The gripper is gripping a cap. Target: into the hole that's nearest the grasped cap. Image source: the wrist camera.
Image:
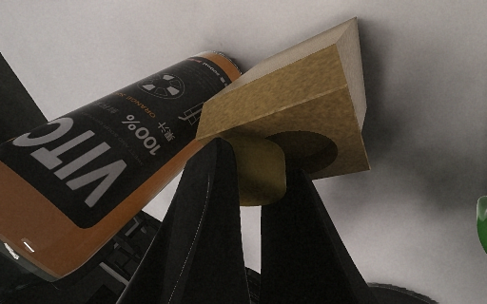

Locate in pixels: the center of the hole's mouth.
[292, 157]
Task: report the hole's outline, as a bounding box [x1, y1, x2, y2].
[250, 130, 337, 176]
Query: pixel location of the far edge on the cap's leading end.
[249, 174]
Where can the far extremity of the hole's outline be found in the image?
[289, 176]
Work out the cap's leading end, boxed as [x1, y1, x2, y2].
[209, 135, 284, 174]
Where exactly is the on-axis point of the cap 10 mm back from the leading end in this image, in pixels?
[246, 179]
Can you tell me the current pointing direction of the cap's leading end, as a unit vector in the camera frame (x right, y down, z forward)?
[0.02, -0.84, 0.54]
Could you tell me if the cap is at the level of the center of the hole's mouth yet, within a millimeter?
yes
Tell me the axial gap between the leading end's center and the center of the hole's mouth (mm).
1
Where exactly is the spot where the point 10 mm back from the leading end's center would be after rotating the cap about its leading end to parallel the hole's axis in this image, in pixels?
[245, 179]
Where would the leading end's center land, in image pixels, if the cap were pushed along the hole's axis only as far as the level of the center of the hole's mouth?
[246, 156]
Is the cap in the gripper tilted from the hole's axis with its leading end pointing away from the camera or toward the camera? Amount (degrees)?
1° toward
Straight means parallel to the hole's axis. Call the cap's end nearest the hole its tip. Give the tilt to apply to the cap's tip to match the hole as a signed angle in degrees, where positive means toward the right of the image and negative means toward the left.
+3°
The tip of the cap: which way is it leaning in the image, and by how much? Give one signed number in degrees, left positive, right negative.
3°
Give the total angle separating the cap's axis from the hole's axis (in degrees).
3
